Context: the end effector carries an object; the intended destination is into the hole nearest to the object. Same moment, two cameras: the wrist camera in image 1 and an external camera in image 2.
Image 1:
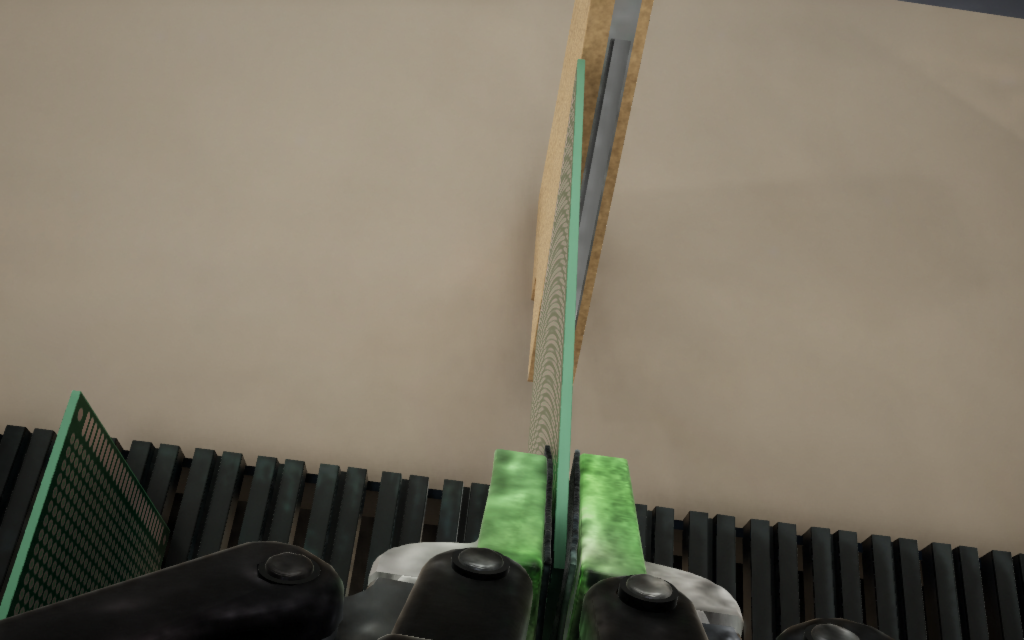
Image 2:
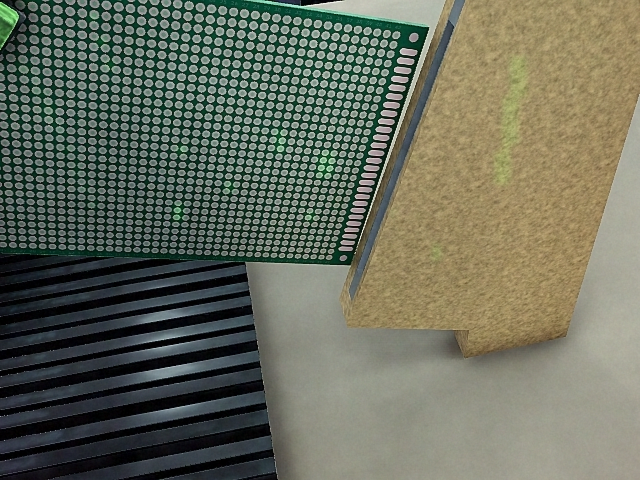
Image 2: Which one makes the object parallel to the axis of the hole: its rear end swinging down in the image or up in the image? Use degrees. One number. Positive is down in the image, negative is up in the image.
-1

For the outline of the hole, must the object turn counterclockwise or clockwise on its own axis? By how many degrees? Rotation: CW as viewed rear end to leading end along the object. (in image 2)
1° clockwise

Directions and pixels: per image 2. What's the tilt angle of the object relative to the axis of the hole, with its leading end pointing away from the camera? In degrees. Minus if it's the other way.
0

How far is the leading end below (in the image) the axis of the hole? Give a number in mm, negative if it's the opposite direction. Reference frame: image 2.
-1.1

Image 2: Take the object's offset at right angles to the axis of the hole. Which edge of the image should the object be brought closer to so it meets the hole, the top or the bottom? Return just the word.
bottom

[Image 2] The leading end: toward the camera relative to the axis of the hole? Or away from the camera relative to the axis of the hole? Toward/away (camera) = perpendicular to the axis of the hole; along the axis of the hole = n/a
away
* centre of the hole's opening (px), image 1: (589, 203)
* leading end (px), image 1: (558, 214)
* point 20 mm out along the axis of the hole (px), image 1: (587, 259)
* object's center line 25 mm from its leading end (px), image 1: (553, 287)
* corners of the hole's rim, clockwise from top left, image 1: (610, 38), (631, 40), (572, 334), (556, 332)
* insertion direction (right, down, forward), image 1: [0.07, -0.68, 0.73]
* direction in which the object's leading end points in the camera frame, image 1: [0.07, -0.69, 0.72]
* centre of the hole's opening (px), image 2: (398, 165)
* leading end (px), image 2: (384, 160)
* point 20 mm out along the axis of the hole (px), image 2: (329, 158)
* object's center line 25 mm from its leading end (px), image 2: (300, 152)
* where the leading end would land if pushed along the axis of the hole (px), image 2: (389, 160)
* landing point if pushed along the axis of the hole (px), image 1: (558, 210)

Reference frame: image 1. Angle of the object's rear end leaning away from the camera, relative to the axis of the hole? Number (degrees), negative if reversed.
1

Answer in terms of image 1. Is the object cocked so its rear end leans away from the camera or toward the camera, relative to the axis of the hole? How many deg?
1° away

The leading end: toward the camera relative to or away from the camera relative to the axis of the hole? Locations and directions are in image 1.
away

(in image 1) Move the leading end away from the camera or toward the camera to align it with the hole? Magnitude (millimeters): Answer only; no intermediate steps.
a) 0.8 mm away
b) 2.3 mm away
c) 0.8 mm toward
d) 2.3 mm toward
d
